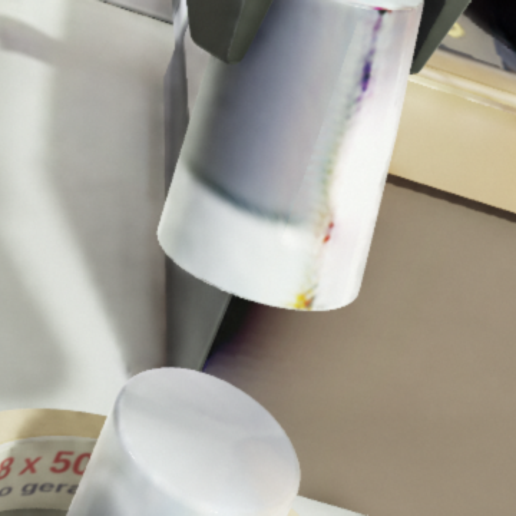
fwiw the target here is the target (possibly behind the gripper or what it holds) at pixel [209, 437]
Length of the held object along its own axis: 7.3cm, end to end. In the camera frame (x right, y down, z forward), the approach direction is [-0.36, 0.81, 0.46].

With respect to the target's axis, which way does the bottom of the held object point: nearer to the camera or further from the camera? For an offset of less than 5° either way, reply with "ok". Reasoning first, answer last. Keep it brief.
If it were straight, the held object would be seen about 62° from end-on
It's seen about 72° from end-on
Its tail end leans 72 - 62 = 10° further from the camera, so its bottom points nearer to the camera
Final answer: nearer
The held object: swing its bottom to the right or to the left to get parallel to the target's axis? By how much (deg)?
9° left
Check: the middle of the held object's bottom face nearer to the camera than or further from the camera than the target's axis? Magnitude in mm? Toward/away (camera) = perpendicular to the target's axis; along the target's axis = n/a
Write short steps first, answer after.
Bottom at (257, 260), target at (209, 437)
Gap along the axis ≈ 36.7 mm
Pushed straight on, it lands at (191, 410)
Its miss has a component of 17.2 px further from the camera
Scale that way ≈ 2.6 px/mm
Offset = 17.2 / 2.6 = 6.6 mm
Final answer: 6.6 mm further
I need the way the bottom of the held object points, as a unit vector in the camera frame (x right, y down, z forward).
[-0.24, 0.92, 0.31]
